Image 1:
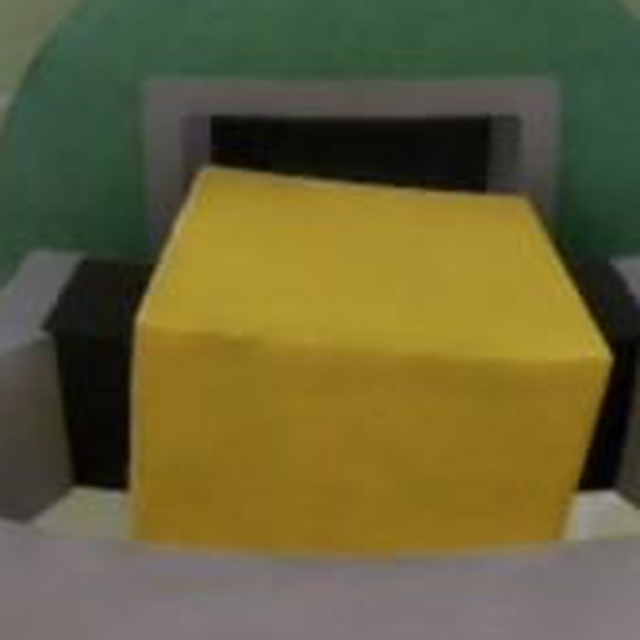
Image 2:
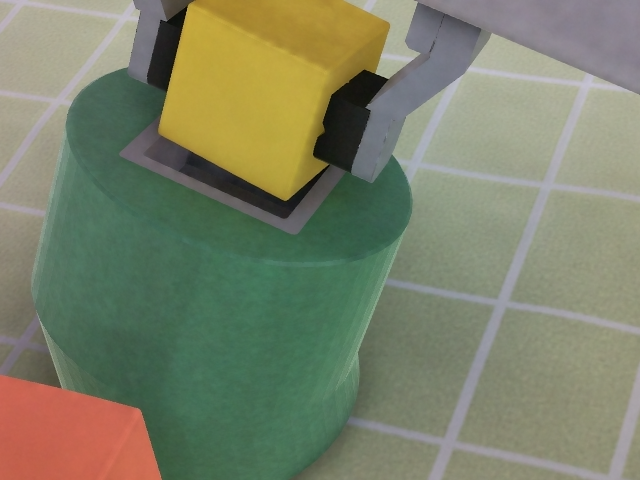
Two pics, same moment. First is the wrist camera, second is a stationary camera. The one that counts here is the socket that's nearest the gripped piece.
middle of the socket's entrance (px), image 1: (349, 270)
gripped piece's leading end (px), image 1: (345, 322)
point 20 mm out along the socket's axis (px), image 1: (349, 372)
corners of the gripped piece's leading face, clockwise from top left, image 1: (200, 160), (528, 193), (475, 450), (178, 421)
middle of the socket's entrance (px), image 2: (244, 153)
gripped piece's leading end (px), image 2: (256, 140)
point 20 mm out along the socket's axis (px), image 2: (267, 78)
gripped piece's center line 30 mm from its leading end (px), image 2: (292, 26)
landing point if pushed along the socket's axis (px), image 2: (256, 143)
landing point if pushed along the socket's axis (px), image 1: (345, 319)
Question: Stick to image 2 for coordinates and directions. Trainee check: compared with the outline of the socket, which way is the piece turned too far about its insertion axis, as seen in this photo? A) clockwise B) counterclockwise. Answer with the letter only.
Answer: A
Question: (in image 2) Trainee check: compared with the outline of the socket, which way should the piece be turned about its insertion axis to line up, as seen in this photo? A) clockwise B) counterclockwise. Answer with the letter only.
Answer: B
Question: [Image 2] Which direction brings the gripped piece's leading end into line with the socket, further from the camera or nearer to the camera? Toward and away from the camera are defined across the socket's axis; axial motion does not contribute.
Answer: nearer
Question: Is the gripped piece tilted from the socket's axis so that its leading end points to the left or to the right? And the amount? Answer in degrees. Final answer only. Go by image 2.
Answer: left, 0.1 degrees
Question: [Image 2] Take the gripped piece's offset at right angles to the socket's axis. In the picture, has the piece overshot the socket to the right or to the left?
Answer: It has overshot to the right.
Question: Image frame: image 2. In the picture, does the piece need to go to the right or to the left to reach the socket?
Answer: It needs to go to the left.
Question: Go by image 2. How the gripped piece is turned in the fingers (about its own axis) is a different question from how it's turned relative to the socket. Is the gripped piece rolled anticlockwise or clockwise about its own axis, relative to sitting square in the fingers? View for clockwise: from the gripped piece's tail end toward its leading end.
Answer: clockwise
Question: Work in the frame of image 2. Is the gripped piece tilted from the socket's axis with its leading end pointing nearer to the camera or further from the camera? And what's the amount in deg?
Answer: further, 0.4 degrees
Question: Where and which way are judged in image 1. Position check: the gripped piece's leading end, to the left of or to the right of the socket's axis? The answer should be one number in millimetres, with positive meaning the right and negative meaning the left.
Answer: 0
